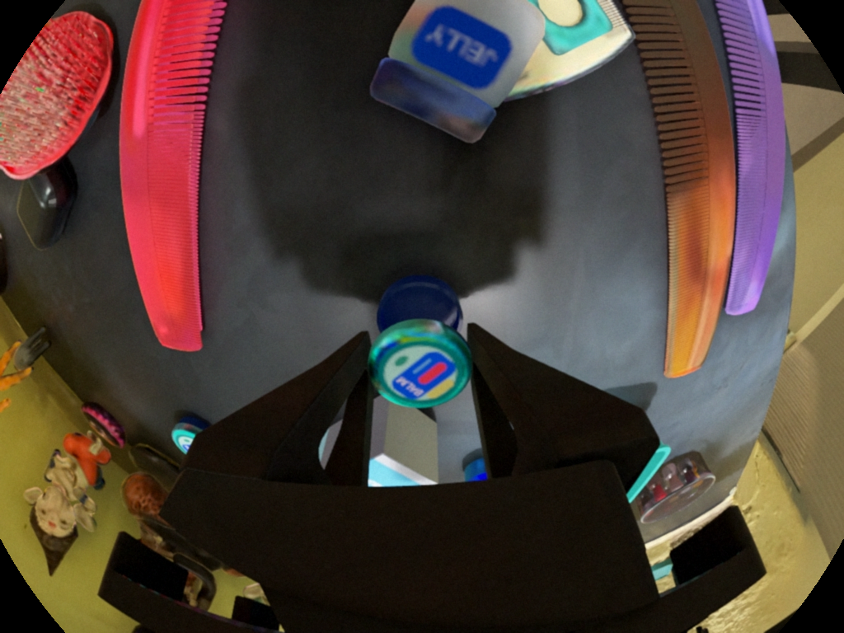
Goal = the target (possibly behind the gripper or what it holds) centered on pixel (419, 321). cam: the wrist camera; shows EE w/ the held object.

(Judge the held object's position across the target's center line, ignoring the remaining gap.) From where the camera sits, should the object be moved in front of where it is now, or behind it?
in front

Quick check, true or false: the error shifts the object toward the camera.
False

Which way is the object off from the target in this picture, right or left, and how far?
Right, 0.6 mm
